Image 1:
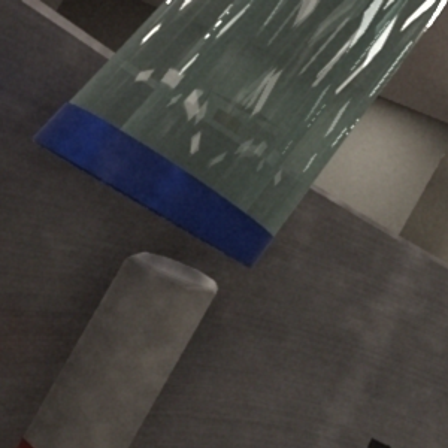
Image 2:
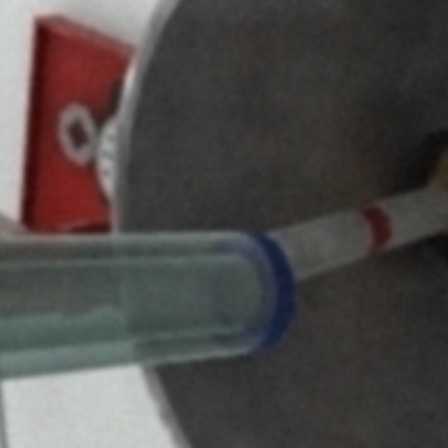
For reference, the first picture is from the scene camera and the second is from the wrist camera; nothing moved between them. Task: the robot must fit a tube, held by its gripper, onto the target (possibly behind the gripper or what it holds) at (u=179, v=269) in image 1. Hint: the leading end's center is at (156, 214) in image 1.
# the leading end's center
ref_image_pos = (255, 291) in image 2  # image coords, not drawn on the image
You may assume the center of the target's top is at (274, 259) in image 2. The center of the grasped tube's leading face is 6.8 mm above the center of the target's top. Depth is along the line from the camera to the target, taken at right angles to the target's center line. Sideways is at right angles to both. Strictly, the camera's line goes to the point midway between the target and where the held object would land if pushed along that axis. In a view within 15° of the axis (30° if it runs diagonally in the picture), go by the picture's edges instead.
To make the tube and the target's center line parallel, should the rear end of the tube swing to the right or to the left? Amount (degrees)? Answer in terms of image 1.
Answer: 7° left

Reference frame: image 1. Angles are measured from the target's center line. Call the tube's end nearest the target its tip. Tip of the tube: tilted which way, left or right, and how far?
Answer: 7° to the left

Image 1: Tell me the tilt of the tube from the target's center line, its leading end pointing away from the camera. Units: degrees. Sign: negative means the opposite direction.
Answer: -8

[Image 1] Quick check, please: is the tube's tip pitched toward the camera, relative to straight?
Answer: Yes

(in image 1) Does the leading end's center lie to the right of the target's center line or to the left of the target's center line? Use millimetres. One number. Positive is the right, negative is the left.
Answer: -5.7

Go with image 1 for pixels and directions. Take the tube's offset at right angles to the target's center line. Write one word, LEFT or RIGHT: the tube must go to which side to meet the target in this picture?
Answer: RIGHT

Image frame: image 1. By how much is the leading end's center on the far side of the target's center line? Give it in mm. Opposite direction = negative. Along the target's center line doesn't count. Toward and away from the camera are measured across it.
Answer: -2.9
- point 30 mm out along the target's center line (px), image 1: (274, 103)
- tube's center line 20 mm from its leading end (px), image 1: (242, 109)
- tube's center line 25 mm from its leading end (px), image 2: (170, 297)
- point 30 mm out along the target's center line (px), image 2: (179, 288)
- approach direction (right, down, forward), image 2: [0.64, -0.13, 0.76]
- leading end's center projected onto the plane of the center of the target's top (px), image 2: (274, 284)
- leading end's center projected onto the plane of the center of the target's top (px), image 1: (132, 255)
